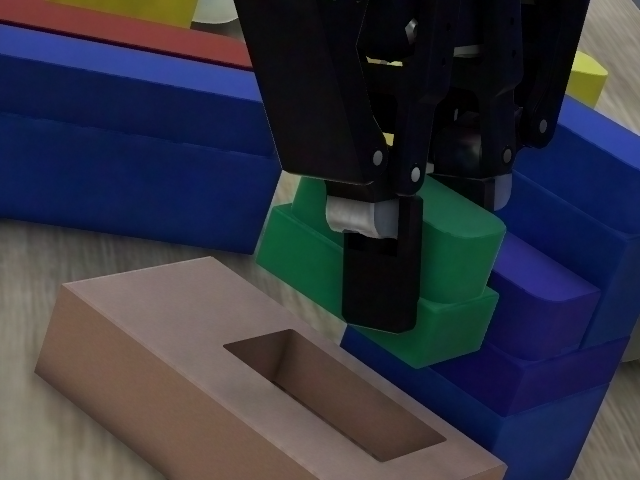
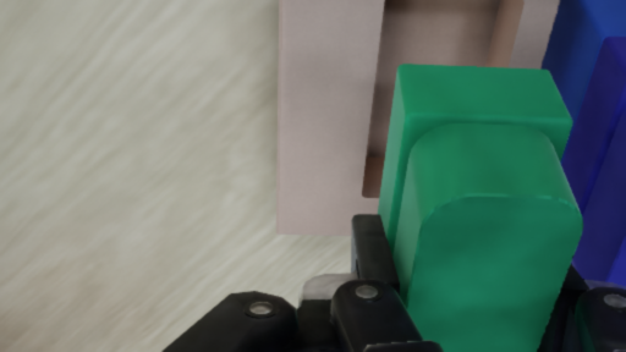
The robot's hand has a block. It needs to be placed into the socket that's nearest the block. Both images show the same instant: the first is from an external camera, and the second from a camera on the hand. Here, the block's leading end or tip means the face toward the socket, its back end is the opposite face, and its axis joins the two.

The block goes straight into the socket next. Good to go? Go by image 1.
Yes. It's lined up and straight, so slide it straight in.
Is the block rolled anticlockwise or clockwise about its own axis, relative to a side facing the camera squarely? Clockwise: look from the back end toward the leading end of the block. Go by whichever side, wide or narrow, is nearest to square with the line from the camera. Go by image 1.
clockwise
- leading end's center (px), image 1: (366, 305)
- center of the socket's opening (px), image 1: (334, 392)
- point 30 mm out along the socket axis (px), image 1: (367, 304)
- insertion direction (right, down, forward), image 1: [-0.31, 0.87, 0.39]
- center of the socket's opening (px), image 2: (434, 108)
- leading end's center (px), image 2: (449, 183)
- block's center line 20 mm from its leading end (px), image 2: (462, 244)
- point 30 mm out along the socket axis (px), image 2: (451, 184)
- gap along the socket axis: 29.6 mm
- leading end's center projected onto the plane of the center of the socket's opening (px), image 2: (432, 108)
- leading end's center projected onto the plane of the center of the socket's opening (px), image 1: (333, 392)
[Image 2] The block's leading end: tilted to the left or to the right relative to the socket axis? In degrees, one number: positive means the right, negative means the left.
0.4
